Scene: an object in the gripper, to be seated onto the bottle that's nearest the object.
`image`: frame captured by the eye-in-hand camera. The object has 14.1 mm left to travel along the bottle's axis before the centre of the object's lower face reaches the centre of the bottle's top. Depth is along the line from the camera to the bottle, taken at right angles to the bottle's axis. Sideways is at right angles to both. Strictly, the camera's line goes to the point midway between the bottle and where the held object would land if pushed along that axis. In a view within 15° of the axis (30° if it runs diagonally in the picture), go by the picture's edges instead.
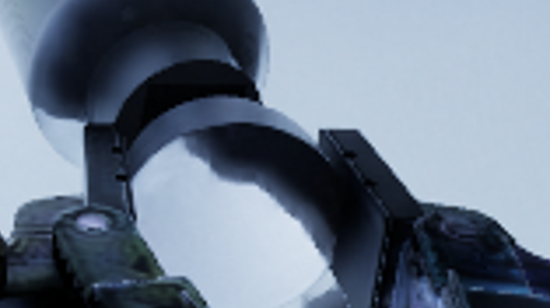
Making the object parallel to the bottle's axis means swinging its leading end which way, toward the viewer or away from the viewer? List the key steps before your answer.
Leading end at (215, 185)
10 mm back along its center line: (224, 209)
If it were straight, that would be at (236, 216)
The difference has a component of 10.1 px toward the viewer
At about 4.08 px/mm, that's 10.1 / 4.08 = 2.5 mm
Its rear end leans asin(2.5 / 10) = 14° that way, so its leading end points away from the viewer
Final answer: toward
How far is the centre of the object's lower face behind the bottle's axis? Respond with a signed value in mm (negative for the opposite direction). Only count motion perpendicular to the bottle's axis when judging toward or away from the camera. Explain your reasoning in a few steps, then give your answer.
Leading end at (215, 185), bottle at (187, 130)
Gap along the axis ≈ 14.1 mm
Pushed straight on, it lands at (189, 146)
Its miss has a component of 14.8 px away from the viewer
Scale that way ≈ 3.87 px/mm
Offset = 14.8 / 3.87 = 3.8 mm
Final answer: 3.8
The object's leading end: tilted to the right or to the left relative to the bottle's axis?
right
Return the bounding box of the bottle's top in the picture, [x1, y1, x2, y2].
[111, 59, 263, 194]
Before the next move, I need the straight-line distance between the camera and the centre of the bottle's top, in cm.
18.2 cm
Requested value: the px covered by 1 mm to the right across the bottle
5.0
